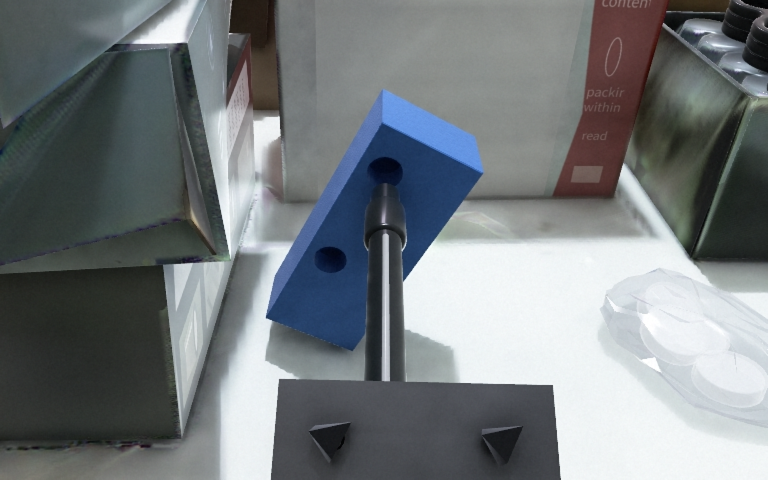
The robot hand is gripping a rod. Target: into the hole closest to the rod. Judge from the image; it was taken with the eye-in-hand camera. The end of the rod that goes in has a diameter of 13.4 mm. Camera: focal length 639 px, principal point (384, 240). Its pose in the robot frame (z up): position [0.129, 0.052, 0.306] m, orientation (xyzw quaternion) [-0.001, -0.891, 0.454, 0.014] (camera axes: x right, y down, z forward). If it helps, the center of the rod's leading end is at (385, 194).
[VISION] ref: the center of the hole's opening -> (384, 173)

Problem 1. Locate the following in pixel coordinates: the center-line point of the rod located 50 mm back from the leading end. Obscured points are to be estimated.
(385, 257)
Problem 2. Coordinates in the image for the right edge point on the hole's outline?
(403, 173)
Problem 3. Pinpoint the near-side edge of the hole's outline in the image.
(384, 156)
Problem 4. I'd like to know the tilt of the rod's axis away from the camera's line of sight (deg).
30°
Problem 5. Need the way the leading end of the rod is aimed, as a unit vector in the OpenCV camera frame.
[0.00, -0.56, 0.83]
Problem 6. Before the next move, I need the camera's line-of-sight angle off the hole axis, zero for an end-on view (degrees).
30°
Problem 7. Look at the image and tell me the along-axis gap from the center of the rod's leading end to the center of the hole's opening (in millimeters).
8.5 mm
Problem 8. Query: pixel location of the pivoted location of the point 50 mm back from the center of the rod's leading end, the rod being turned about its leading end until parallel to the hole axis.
(385, 260)
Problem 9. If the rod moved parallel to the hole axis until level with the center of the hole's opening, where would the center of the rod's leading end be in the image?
(385, 185)
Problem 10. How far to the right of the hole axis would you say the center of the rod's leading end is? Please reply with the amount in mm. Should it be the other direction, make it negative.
0.2
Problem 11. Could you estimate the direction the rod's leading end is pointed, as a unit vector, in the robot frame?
[-0.02, -1.00, -0.03]
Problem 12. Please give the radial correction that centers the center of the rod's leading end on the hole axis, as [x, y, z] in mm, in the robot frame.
[0.3, 0.0, 6.4]
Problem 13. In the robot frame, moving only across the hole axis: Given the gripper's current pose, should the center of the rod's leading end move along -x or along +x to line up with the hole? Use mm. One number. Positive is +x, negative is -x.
0.3
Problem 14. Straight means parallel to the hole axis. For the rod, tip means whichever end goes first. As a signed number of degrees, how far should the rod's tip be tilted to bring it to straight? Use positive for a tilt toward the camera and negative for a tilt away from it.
+2°
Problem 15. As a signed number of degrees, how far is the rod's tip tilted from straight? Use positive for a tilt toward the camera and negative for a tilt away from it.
-2°
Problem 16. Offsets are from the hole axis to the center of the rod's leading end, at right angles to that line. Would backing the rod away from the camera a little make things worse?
Yes
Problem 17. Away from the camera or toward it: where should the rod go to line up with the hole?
Toward it
